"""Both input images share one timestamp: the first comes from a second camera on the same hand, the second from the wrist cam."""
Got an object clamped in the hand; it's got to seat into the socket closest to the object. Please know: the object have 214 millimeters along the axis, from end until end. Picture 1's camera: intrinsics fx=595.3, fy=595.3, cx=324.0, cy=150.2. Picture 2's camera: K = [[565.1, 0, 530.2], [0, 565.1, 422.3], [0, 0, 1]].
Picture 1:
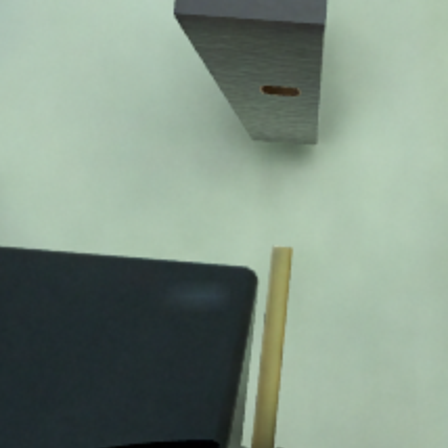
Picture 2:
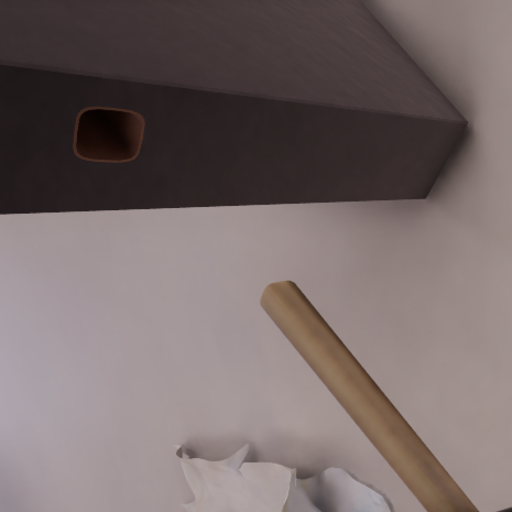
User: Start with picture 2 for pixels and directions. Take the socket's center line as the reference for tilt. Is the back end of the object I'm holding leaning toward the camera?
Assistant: No.
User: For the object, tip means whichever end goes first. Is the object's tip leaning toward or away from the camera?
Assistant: It's leaning toward the camera.
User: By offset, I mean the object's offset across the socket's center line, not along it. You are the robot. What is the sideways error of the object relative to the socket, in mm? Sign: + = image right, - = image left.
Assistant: +4 mm
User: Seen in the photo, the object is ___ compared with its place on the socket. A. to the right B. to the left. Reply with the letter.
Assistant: A
